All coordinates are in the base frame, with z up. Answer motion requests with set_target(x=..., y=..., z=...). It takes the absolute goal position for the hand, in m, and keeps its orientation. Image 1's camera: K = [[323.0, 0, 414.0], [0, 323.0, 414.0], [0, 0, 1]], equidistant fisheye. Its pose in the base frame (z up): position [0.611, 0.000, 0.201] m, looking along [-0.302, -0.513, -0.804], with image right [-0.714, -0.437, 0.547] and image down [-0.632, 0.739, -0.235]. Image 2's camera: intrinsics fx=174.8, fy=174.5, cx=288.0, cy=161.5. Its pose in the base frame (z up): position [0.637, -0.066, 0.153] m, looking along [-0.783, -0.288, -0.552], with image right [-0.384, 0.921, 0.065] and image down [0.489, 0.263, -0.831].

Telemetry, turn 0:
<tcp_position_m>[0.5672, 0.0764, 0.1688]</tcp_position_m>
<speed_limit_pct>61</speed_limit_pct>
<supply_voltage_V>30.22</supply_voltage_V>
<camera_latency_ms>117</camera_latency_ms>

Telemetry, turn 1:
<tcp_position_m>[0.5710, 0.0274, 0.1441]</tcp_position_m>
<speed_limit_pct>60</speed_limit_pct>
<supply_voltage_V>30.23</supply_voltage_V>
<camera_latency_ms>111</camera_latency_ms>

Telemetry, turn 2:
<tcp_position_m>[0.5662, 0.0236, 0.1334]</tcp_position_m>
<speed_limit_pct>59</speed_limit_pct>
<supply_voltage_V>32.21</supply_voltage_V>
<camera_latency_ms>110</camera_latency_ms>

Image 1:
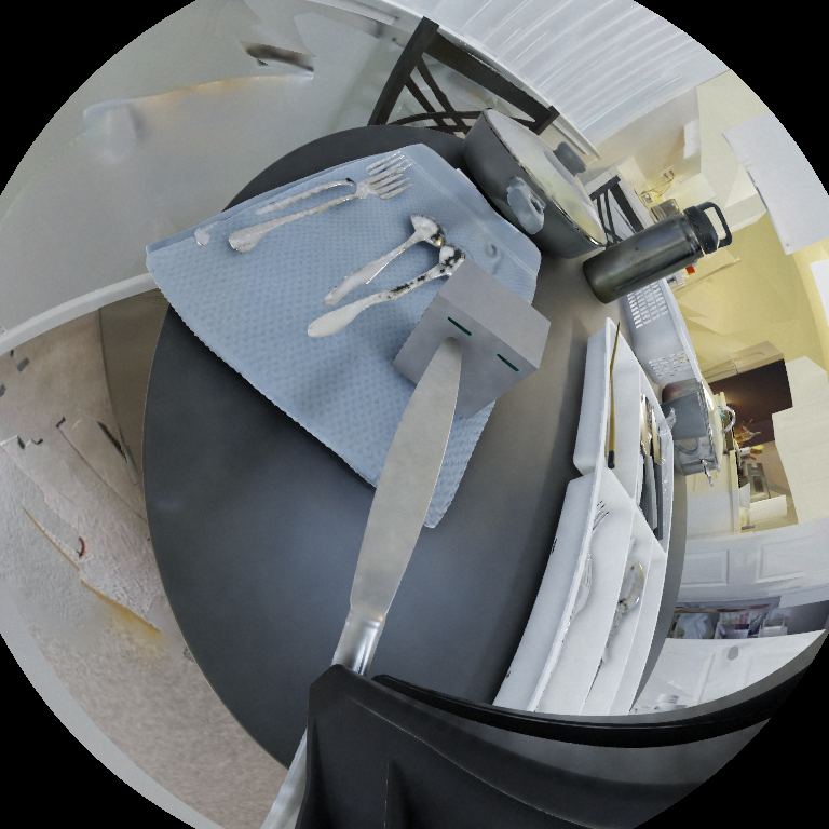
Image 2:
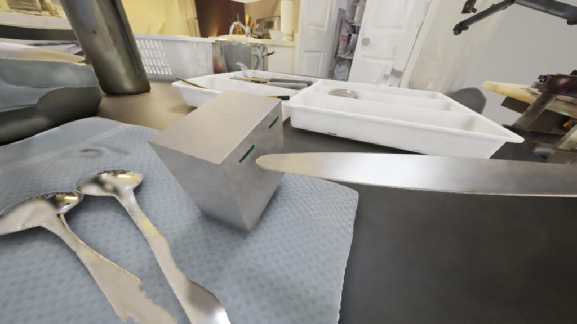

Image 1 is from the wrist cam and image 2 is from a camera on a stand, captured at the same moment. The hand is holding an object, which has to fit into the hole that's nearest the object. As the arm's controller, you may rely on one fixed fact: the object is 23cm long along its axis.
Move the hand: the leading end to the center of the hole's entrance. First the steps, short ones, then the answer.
Now at [0.5662, 0.0236, 0.1334]
Move by [0.0026, -0.0026, 0.0047]
x: 0.5662 + 0.0026 = 0.5688
y: 0.0236 - 0.0026 = 0.0210
z: 0.1334 + 0.0047 = 0.1381
=> set_target(x=0.5688, y=0.0210, z=0.1381)
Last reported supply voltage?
32.21 V
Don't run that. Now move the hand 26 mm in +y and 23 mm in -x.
set_target(x=0.5432, y=0.0496, z=0.1334)
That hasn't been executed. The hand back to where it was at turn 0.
set_target(x=0.5672, y=0.0764, z=0.1688)
